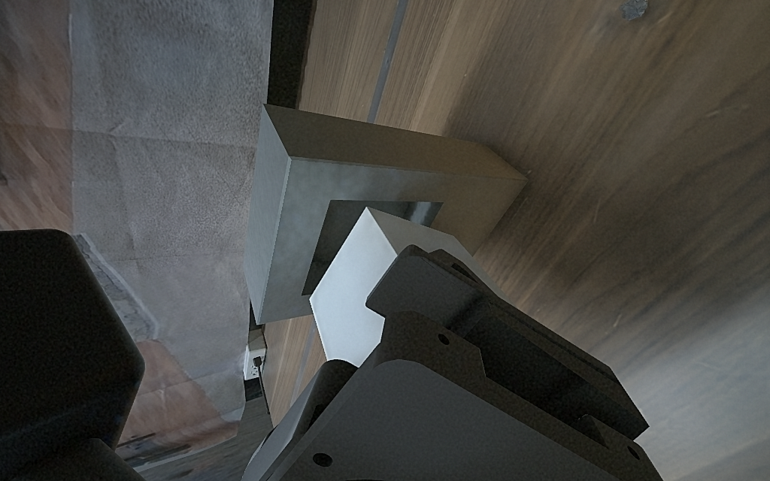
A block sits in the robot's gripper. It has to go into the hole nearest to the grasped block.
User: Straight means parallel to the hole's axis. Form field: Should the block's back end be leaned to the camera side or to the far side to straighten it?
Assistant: The back end should be leaned 7.3° to the far side.
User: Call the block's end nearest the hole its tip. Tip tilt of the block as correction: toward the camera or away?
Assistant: As correction, the tip should be tilted 7.3° toward the camera.
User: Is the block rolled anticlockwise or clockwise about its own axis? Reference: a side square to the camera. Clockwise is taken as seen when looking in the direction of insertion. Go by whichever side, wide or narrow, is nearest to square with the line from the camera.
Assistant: anticlockwise
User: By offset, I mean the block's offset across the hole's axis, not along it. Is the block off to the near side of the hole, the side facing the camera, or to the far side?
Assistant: far
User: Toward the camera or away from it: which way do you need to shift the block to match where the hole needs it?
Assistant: Toward
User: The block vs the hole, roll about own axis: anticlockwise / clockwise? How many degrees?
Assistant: 14.3 degrees clockwise
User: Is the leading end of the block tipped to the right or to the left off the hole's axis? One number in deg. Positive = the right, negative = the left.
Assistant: 1.0
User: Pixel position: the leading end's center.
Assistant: (384, 266)
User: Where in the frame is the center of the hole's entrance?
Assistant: (372, 249)
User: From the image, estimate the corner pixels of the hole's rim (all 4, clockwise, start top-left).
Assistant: (330, 199), (443, 202), (399, 280), (301, 295)
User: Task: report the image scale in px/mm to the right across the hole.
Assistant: 1.7
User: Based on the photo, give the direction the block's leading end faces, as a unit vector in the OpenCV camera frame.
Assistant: [-0.38, -0.62, 0.69]
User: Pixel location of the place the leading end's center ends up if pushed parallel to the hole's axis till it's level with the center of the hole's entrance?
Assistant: (376, 253)
